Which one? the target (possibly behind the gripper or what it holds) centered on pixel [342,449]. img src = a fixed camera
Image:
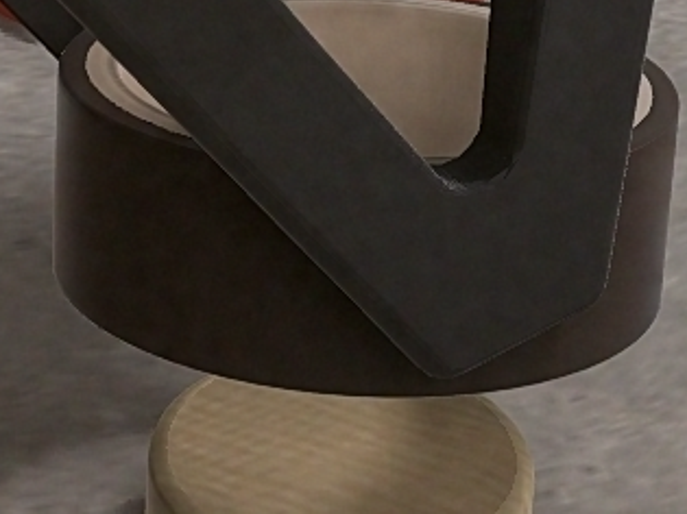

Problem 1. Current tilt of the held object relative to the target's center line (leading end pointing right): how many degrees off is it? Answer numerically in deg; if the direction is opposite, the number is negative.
0

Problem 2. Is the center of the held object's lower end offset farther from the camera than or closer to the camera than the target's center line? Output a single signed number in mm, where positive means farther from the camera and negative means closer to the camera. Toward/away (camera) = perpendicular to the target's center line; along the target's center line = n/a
0

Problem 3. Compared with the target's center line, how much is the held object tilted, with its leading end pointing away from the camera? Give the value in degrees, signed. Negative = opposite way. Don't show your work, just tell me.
-9

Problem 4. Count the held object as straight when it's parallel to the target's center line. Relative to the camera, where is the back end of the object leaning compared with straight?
Away from the camera

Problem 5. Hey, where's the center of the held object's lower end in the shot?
[356, 271]

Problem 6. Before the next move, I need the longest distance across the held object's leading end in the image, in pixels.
610 px

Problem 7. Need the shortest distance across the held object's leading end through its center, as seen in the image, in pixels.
230 px

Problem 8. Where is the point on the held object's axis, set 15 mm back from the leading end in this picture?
[367, 95]

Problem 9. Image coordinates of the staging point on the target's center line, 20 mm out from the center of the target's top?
[357, 241]

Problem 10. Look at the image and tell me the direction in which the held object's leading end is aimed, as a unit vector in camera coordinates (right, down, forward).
[-0.05, 0.96, 0.28]

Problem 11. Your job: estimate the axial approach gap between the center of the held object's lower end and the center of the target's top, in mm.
17 mm

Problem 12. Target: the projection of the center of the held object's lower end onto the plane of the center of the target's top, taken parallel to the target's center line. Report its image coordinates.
[343, 447]

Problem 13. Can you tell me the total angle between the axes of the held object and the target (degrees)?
9°
